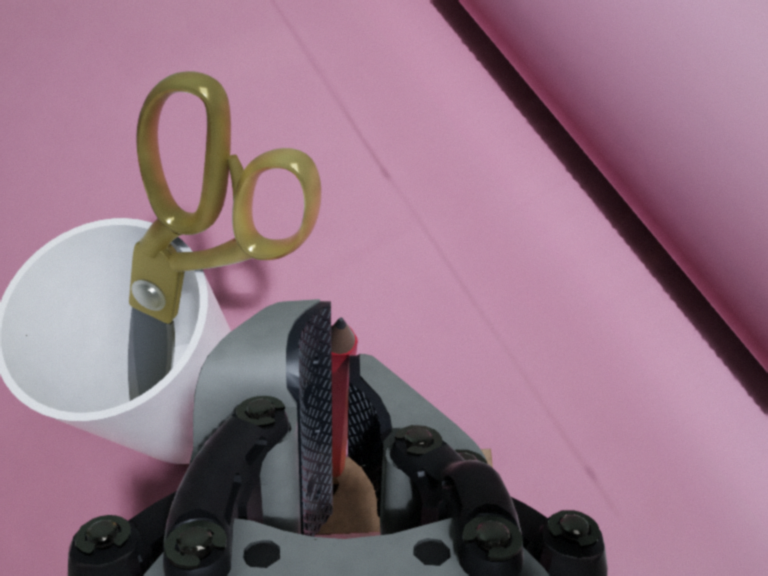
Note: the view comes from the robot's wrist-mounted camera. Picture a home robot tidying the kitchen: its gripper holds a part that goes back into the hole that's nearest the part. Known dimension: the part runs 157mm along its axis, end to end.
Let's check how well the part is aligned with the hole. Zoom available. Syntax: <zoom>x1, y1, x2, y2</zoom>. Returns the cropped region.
<zoom>290, 410, 390, 510</zoom>
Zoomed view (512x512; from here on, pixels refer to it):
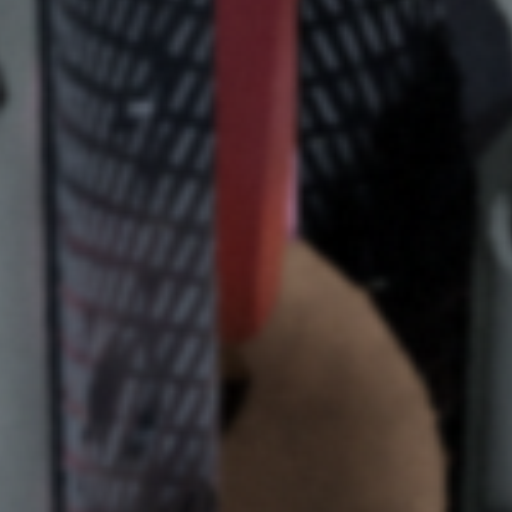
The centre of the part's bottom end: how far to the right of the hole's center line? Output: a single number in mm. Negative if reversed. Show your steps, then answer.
Bottom at (225, 293), hole at (172, 382)
Gap along the axis ≈ 3.0 mm
Pushed straight in, it lands at (231, 301)
Its miss has a component of 56.3 px to the right
Scale that way ≈ 12.48 px/mm
Offset = 56.3 / 12.48 = 4.5 mm
Final answer: 4.5
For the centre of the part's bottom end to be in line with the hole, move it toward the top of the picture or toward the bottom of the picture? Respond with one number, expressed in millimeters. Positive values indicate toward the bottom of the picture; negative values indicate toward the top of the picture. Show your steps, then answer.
Bottom at (225, 293), hole at (172, 382)
Gap along the axis ≈ 3.0 mm
Pushed straight in, it lands at (231, 301)
Its miss has a component of 79.3 px toward the top of the picture
Scale that way ≈ 12.69 px/mm
Offset = 79.3 / 12.69 = 6.2 mm
Final answer: 6.2
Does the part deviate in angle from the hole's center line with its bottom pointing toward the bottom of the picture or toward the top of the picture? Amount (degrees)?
up, 1°
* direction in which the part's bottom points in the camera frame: [-0.07, 0.42, 0.91]
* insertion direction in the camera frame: [0.11, 0.42, 0.90]
